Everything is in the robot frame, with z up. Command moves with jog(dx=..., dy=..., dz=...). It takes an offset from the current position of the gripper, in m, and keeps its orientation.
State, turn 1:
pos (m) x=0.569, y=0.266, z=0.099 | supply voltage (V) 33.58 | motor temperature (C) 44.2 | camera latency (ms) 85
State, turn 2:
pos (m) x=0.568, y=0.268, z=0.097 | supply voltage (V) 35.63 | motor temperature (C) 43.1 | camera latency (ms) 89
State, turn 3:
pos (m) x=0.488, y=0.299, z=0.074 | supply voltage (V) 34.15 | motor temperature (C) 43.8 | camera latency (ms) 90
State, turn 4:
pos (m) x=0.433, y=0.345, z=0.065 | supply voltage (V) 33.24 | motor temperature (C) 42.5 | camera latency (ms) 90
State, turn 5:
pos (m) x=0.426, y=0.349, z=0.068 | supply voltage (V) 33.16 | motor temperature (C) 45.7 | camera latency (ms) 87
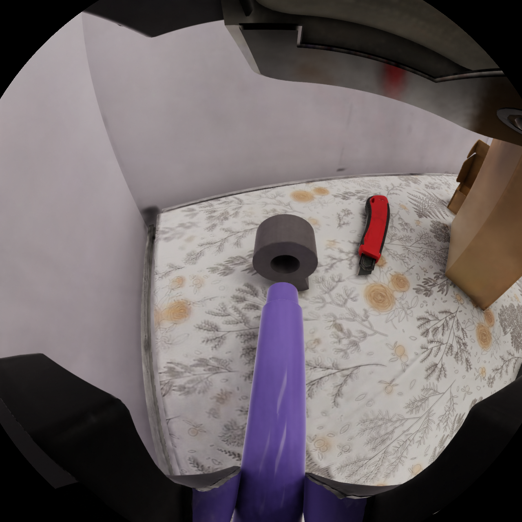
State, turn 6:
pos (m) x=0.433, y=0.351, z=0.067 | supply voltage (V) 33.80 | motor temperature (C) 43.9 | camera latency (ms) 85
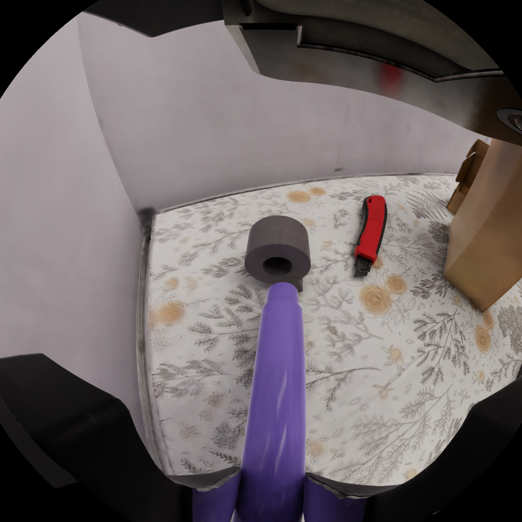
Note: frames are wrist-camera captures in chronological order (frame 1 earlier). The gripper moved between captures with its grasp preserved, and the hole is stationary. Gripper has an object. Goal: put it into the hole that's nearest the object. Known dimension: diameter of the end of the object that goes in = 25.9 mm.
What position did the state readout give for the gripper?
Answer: x=0.433, y=0.351, z=0.067

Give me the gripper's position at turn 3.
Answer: x=0.488, y=0.299, z=0.074
